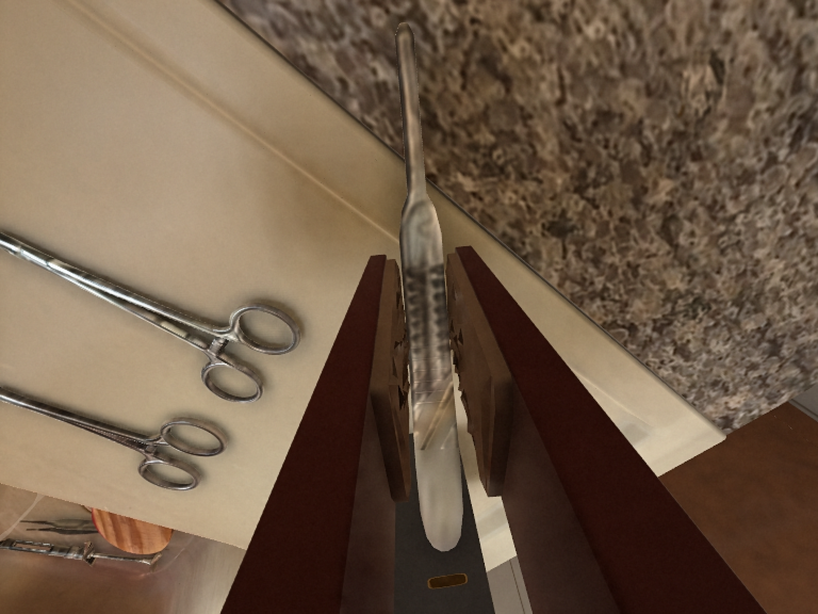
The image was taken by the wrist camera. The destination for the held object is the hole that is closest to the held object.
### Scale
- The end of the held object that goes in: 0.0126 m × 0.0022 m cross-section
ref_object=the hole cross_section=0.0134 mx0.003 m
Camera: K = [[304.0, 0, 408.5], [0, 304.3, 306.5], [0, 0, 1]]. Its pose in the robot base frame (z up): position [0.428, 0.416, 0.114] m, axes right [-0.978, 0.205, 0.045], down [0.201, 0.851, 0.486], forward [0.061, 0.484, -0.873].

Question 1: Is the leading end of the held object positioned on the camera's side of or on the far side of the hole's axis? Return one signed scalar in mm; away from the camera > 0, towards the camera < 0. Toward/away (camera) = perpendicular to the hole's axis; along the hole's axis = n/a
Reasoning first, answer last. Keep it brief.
Leading end at (444, 549), hole at (447, 581)
Gap along the axis ≈ 29.5 mm
Pushed straight in, it lands at (456, 587)
Its miss has a component of 10.0 px towards the camera
Scale that way ≈ 3.5 px/mm
Offset = 10.0 / 3.5 = 2.9 mm
Answer: -2.9

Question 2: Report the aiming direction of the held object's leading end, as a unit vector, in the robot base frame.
[0.12, 0.97, 0.19]

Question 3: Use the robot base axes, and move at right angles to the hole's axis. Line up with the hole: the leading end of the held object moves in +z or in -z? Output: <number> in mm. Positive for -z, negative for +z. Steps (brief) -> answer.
Move right ≈ -2.4 mm, along [-0.97, 0.00, -0.24]
Move away from the camera ≈ 2.9 mm, along [0.24, 0.00, -0.97]
z: -2.4 × -0.24 + 2.9 × -0.97 = -2.2 mm
Answer: 2.2

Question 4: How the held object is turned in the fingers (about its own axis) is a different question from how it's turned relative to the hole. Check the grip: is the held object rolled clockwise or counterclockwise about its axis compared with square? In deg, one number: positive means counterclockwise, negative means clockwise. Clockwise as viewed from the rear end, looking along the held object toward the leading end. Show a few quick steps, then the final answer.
Across its leading end, its midline runs from (435, 549) to (453, 549)
Square in the fingers, that would run from (435, 549) to (453, 548)
So it's rolled about 1° clockwise
Answer: -1

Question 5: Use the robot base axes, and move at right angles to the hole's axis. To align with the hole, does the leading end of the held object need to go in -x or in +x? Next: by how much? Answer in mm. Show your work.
Move right ≈ -2.4 mm, along [-0.97, 0.00, -0.24]
Move away from the camera ≈ 2.9 mm, along [0.24, 0.00, -0.97]
x: -2.4 × -0.97 + 2.9 × 0.24 = 3.0 mm
Answer: +x, 3.0 mm

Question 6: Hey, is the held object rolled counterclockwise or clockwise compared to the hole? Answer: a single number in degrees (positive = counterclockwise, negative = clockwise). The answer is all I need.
-3

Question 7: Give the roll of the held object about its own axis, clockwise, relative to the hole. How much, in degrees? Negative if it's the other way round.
3

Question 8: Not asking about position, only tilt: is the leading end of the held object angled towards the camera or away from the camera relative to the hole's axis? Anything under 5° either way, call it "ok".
Towards

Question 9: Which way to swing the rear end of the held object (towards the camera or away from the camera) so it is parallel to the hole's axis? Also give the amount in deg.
Towards, 9°

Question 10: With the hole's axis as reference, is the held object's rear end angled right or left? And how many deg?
Right, 10°

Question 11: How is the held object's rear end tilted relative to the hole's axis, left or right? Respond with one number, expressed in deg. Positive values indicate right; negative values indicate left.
10

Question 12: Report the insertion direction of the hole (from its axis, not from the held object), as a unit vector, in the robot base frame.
[0.00, 1.00, 0.00]

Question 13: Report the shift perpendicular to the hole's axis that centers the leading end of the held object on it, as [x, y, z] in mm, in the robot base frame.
[3.1, 0.0, -2.2]

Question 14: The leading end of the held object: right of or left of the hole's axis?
Right

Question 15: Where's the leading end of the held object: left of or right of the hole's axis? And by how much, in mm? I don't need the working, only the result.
Right, 2.4 mm
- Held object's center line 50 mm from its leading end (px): (434, 416)
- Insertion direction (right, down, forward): [0.20, 0.85, 0.48]
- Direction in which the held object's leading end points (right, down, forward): [0.09, 0.95, 0.31]
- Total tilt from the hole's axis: 13°
